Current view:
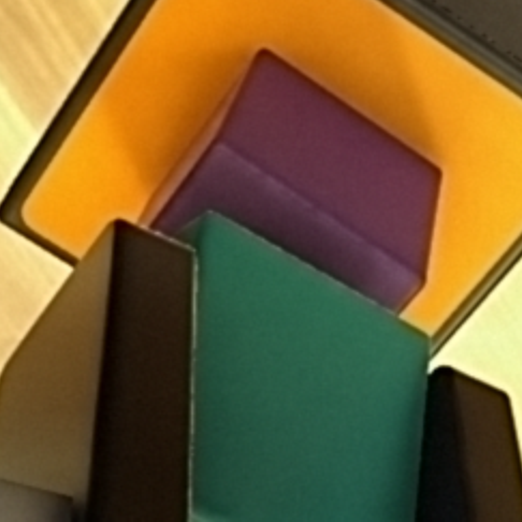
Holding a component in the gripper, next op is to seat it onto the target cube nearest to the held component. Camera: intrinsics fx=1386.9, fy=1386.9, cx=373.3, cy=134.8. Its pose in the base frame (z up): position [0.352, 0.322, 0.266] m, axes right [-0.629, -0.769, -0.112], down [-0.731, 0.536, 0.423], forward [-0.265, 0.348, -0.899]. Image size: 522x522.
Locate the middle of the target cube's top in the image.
[252, 300]
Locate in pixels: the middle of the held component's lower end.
[241, 322]
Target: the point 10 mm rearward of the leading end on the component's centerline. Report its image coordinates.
[222, 421]
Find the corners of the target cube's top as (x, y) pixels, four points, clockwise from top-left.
[213, 137], [431, 284], [287, 447], [81, 316]
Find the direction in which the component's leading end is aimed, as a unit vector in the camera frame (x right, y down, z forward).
[0.10, -0.76, 0.64]
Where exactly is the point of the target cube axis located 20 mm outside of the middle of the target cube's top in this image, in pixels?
[208, 424]
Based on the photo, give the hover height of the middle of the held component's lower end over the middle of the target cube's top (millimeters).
11
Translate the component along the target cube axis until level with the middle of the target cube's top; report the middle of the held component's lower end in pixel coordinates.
[262, 264]
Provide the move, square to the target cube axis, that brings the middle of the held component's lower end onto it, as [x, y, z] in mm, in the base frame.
[-2.6, 3.6, 0.0]
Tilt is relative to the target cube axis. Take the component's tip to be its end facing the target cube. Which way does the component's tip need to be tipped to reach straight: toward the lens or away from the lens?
Away from the lens, by 24°.
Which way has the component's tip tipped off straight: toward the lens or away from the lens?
Toward the lens, by 24°.
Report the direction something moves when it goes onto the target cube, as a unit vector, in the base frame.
[0.00, 0.00, -1.00]
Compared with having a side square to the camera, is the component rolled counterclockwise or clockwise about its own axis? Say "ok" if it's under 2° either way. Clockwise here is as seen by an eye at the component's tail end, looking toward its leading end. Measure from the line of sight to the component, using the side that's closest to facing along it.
clockwise
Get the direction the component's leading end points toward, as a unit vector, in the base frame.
[0.32, -0.27, -0.91]
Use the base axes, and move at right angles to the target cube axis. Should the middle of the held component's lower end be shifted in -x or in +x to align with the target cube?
-x
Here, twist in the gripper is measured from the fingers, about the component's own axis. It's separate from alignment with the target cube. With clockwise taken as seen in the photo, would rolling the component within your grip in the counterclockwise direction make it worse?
No
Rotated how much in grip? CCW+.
-7°
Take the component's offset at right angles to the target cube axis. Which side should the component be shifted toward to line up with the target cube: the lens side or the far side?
the far side
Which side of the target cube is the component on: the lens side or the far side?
the lens side
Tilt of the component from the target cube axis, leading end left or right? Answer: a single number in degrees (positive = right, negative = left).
-8
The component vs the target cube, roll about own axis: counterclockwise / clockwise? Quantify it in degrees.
8° clockwise
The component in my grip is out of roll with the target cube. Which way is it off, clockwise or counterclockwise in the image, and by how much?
Clockwise, by 8°.
